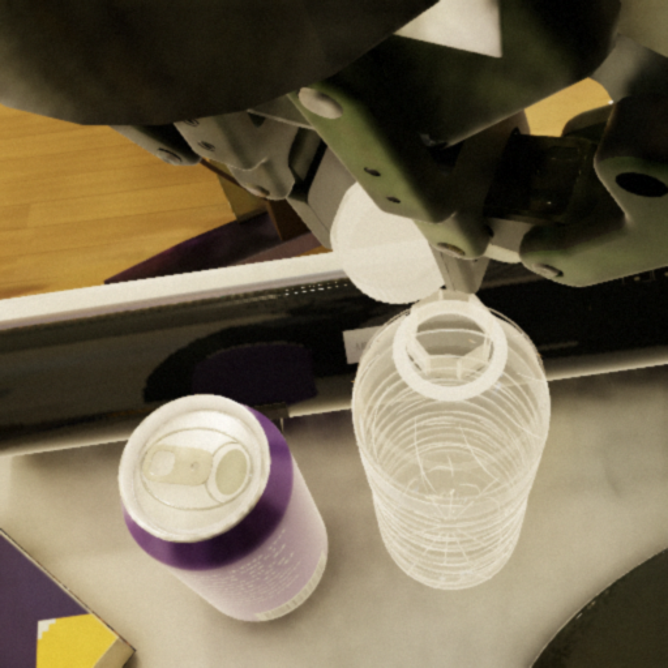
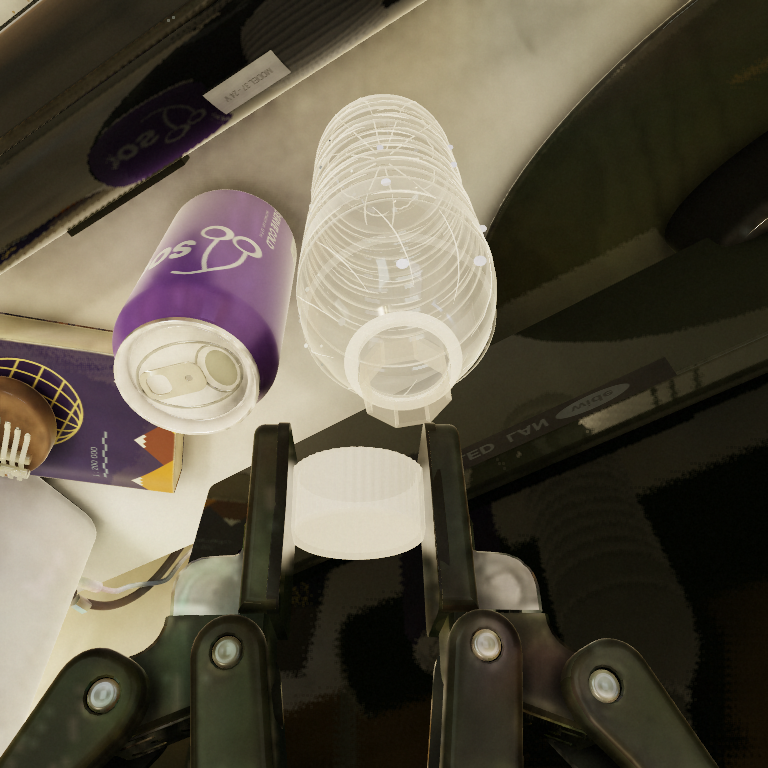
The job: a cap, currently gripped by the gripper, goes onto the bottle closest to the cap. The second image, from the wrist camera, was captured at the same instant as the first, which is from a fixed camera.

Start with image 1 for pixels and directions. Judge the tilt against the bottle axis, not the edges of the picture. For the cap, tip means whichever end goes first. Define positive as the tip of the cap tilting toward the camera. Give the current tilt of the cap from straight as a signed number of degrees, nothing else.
-18
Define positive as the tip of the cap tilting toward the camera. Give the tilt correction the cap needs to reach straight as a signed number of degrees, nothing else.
18
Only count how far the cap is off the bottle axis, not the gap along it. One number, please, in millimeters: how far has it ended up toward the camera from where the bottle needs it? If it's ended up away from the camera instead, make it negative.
-5.0 mm
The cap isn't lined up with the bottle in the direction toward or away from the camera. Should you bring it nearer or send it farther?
Nearer
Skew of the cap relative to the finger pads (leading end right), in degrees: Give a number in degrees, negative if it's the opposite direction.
0
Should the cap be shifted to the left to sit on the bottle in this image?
No
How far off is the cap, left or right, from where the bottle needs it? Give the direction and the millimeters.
11.5 mm left
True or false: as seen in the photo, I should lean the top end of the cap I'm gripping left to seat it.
False
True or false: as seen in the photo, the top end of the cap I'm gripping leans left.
True
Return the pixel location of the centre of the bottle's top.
[450, 325]
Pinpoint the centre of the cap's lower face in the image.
[401, 245]
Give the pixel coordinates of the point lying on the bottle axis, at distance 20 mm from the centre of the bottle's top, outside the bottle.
[450, 284]
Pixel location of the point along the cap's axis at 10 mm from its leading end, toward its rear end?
[393, 231]
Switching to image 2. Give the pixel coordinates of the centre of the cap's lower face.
[357, 478]
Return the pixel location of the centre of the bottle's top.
[406, 392]
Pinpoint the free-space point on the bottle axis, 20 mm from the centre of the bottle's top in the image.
[412, 446]
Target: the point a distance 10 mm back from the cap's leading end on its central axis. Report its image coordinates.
[357, 521]
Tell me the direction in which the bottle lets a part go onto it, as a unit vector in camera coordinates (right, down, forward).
[-0.03, -0.60, 0.80]
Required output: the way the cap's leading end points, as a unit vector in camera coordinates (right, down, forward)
[-0.02, -0.83, 0.56]
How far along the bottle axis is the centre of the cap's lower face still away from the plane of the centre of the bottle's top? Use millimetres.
30.1 mm
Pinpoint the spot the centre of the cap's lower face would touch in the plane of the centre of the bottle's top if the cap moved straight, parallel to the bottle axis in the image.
[357, 393]
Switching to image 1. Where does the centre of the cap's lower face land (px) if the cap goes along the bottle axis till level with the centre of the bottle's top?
[406, 311]
